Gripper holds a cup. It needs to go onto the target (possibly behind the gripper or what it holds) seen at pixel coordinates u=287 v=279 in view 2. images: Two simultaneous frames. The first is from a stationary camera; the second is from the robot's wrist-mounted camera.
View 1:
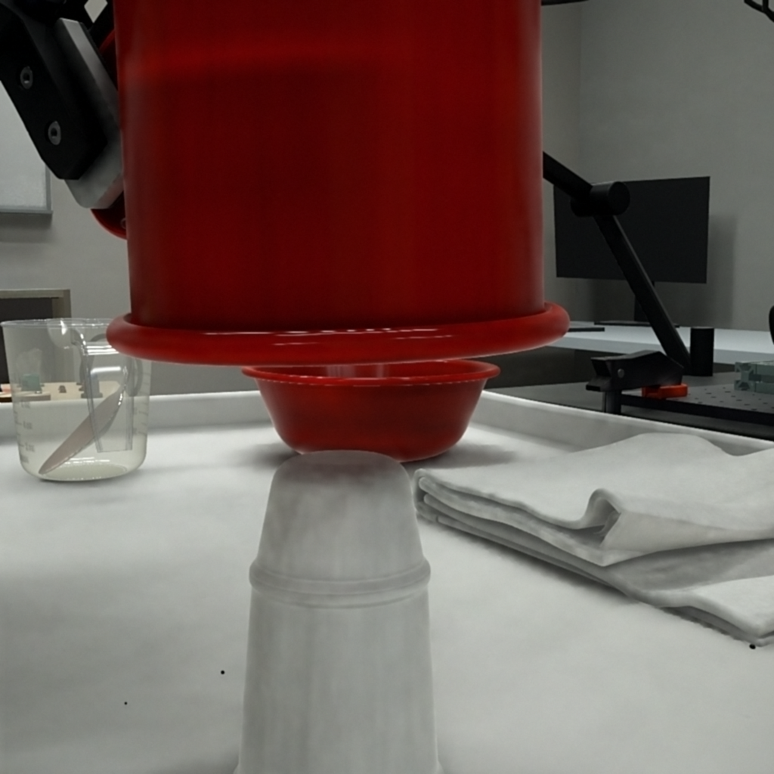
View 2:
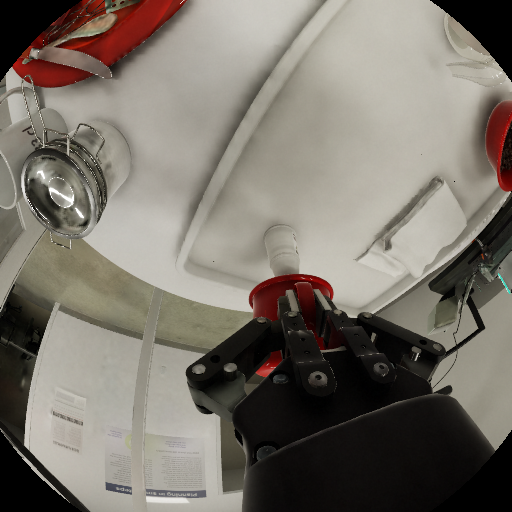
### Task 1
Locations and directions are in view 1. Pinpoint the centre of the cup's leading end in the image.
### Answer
(340, 338)
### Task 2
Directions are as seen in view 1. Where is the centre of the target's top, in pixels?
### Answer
(340, 457)
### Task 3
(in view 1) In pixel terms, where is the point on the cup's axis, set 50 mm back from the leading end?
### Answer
(333, 83)
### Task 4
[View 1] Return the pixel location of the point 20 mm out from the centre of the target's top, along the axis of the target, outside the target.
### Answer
(340, 360)
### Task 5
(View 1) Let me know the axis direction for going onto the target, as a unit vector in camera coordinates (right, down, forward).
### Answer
[0.00, 0.99, 0.10]
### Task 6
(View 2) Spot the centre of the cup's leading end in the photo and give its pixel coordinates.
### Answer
(291, 297)
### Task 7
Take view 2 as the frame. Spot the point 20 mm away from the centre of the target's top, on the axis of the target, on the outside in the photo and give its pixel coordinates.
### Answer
(290, 294)
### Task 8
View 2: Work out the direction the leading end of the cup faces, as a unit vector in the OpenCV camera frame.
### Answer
[0.01, -0.75, 0.66]
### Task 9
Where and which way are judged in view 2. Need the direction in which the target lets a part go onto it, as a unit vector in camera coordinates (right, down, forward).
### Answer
[-0.05, -0.74, 0.67]
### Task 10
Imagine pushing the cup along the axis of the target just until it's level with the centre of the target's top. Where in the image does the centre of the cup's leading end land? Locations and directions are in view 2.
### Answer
(288, 279)
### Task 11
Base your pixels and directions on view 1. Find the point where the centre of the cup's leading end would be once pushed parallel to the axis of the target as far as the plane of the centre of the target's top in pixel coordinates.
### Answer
(340, 457)
